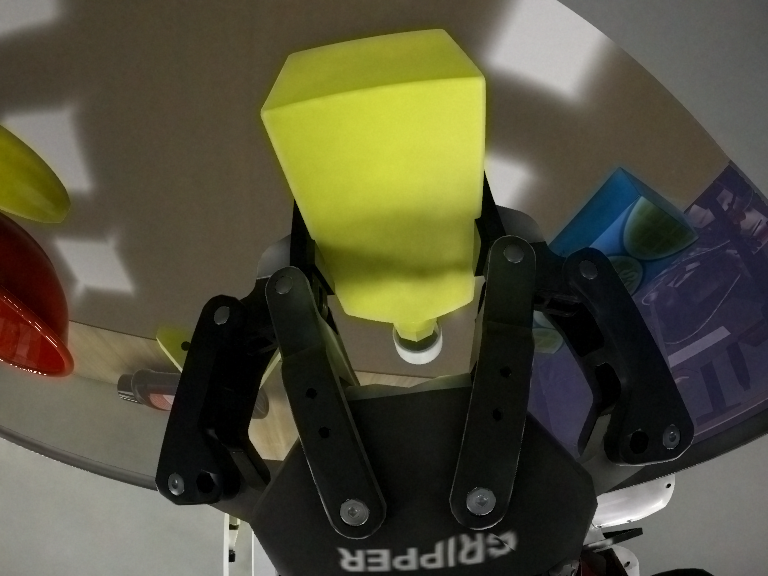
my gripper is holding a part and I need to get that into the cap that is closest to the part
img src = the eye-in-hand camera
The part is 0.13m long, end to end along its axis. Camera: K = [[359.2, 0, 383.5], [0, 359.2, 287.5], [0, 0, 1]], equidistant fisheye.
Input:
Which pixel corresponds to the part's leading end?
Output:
(415, 322)

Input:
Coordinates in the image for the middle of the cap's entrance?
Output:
(417, 331)

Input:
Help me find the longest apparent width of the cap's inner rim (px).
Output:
43 px

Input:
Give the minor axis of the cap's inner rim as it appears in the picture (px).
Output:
37 px

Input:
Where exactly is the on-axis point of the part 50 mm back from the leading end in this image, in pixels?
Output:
(405, 259)

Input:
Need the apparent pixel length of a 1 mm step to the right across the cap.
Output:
1.9

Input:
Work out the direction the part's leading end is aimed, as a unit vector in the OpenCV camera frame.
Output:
[0.15, 0.57, 0.81]

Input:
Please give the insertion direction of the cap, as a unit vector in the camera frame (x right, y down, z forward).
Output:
[0.17, 0.57, 0.80]

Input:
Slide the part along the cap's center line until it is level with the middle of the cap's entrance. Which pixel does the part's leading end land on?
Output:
(417, 334)

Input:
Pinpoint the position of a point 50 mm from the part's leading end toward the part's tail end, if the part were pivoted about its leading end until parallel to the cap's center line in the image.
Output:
(402, 259)

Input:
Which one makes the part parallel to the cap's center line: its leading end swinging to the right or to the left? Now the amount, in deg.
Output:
right, 1 deg

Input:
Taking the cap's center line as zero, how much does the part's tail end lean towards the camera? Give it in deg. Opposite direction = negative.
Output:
0
